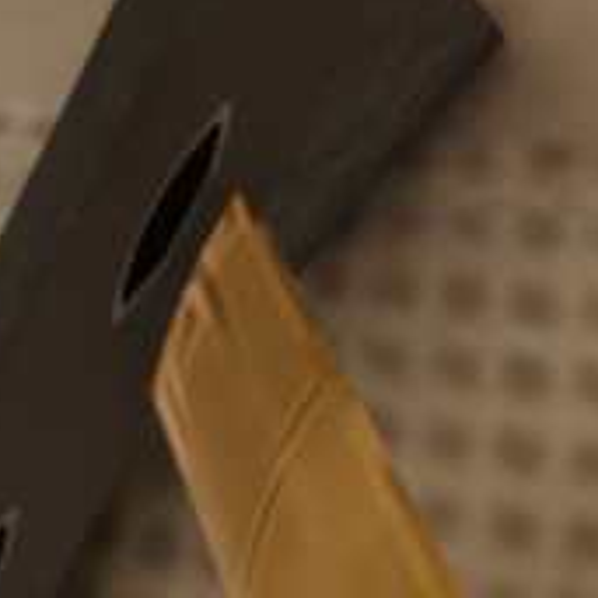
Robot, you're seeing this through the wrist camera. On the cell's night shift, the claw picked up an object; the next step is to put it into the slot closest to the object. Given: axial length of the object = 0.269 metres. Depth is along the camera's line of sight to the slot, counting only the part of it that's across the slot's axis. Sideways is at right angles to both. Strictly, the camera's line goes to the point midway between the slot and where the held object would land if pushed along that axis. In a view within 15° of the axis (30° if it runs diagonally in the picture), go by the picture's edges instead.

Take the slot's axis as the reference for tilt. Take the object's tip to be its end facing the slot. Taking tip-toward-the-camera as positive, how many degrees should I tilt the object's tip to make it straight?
13 degrees
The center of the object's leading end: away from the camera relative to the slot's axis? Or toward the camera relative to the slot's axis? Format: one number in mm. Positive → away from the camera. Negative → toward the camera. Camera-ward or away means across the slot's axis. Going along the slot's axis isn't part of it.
-6.3
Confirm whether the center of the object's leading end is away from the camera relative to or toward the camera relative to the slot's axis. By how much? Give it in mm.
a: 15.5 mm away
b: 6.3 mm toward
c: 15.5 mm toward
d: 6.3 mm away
b
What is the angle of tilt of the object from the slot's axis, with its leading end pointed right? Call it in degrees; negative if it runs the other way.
+1
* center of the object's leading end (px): (196, 290)
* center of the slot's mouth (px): (169, 214)
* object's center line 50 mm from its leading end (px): (298, 519)
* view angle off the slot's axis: 44 degrees
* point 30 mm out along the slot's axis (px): (242, 358)
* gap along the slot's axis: 21.5 mm
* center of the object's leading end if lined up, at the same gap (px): (220, 315)
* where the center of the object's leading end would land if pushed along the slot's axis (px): (145, 189)
